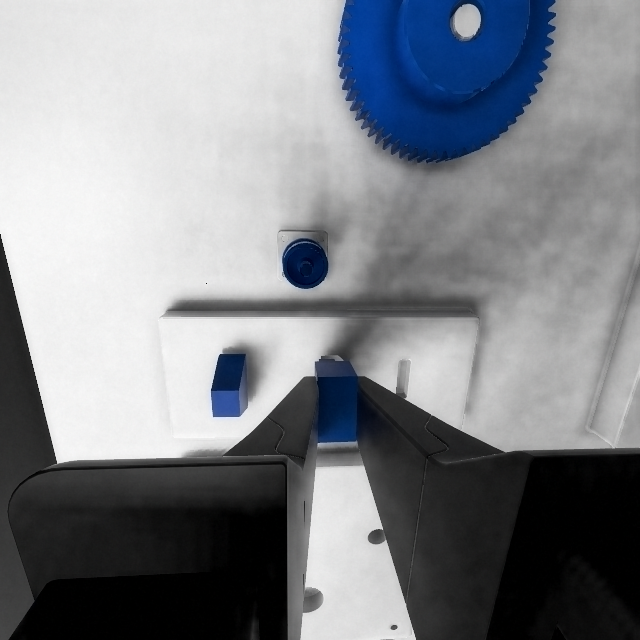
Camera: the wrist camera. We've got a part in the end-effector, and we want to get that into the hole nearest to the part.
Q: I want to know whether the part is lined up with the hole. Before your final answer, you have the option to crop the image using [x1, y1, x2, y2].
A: [270, 330, 390, 450]
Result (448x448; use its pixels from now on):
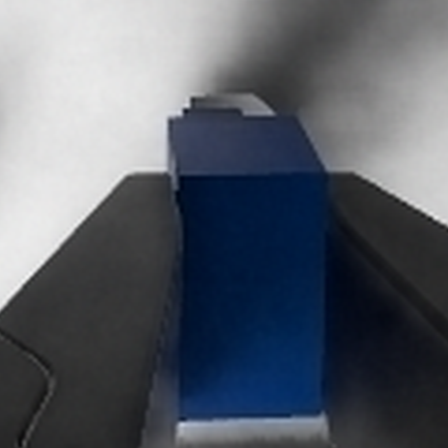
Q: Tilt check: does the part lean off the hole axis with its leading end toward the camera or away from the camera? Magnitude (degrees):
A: 8° away
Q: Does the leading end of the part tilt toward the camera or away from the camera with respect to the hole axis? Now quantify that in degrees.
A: 8° away
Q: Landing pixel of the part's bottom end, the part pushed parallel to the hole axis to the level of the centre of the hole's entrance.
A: (219, 181)
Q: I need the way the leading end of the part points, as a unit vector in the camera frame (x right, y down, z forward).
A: [-0.07, -0.17, 0.98]
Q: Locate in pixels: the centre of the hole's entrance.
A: (238, 180)
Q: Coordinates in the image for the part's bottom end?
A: (220, 186)
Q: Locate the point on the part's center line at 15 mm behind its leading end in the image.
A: (236, 244)
